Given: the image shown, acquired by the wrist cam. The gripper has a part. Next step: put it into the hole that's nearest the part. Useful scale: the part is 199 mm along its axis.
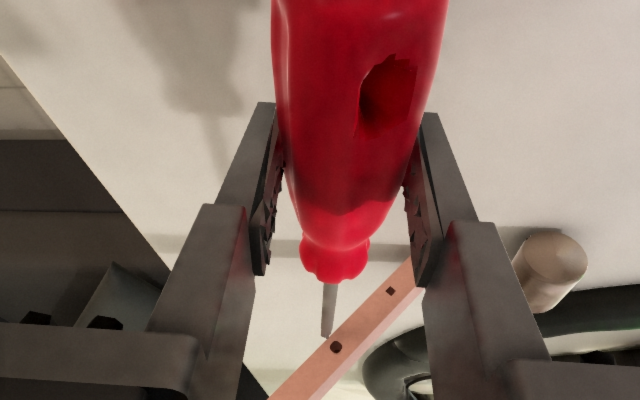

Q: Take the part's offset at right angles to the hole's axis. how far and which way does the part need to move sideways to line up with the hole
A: 4.2 mm right

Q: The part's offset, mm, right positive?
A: -4.2 mm

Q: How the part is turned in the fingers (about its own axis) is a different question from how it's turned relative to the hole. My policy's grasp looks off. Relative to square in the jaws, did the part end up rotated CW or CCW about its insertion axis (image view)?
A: CW

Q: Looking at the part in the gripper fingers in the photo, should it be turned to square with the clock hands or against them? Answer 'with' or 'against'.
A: against

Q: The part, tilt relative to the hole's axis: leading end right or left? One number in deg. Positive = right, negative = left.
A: -5.6

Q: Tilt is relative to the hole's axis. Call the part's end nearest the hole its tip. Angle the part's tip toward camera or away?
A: toward

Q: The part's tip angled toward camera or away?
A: away

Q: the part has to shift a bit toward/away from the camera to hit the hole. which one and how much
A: toward, 4.3 mm

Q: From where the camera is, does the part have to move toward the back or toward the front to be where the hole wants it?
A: front
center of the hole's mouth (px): (335, 347)
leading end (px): (325, 337)
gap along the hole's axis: 6.3 mm
